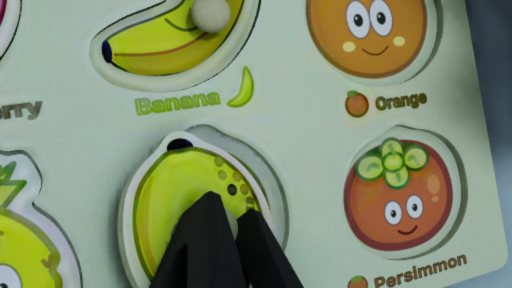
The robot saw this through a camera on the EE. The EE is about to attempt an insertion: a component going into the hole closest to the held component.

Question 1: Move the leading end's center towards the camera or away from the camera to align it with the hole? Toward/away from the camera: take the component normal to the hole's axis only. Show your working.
Leading end at (198, 232), hole at (215, 218)
Gap along the axis ≈ 10.8 mm
Pushed straight in, it lands at (189, 229)
Its miss has a component of 22.6 px towards the camera
Scale that way ≈ 3.11 px/mm
Offset = 22.6 / 3.11 = 7.3 mm
Answer: Away
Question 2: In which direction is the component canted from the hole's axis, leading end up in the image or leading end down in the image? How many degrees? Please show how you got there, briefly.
Leading end at (198, 232)
10 mm back along its center line: (216, 226)
If it were straight, that would be at (208, 235)
The difference has a component of 10.8 px up in the image
At about 3.73 px/mm, that's 10.8 / 3.73 = 2.9 mm
Its tail end leans asin(2.9 / 10) = 17° that way, so its leading end points down in the image
Answer: Down, 17°
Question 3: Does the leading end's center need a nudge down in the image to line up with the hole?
No
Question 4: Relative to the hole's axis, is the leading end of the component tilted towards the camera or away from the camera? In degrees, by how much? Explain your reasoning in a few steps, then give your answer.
Leading end at (198, 232)
10 mm back along its center line: (216, 226)
If it were straight, that would be at (208, 235)
The difference has a component of 6.4 px away from the camera
At about 3.51 px/mm, that's 6.4 / 3.51 = 1.8 mm
Its tail end leans asin(1.8 / 10) = 10° that way, so its leading end points towards the camera
Answer: Towards, 10°
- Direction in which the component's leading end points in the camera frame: [-0.58, 0.28, 0.77]
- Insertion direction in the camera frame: [-0.36, 0.06, 0.93]
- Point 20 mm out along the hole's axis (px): (236, 223)
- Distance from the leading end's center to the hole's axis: 8.9 mm
